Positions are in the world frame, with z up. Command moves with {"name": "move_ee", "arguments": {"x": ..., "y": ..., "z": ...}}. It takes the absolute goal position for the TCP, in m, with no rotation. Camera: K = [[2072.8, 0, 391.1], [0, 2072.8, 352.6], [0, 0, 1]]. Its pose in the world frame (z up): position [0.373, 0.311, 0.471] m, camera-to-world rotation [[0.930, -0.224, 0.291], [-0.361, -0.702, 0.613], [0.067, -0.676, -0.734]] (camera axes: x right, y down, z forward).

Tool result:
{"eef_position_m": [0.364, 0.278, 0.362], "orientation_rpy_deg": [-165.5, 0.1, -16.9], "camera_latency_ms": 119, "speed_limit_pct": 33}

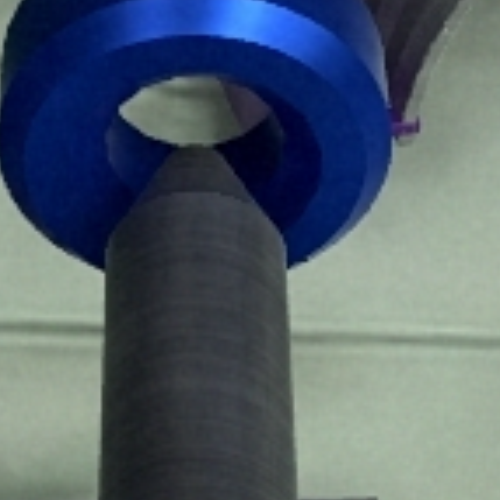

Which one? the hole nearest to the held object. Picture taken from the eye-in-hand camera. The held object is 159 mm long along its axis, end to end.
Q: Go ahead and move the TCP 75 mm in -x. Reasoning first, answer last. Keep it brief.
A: Now at [0.364, 0.278, 0.362]
Move by [-0.075, 0.000, 0.000]
x: 0.364 - 0.075 = 0.289
y: 0.278 + 0.000 = 0.278
z: 0.362 + 0.000 = 0.362
Answer: {"name": "move_ee", "arguments": {"x": 0.289, "y": 0.278, "z": 0.362}}
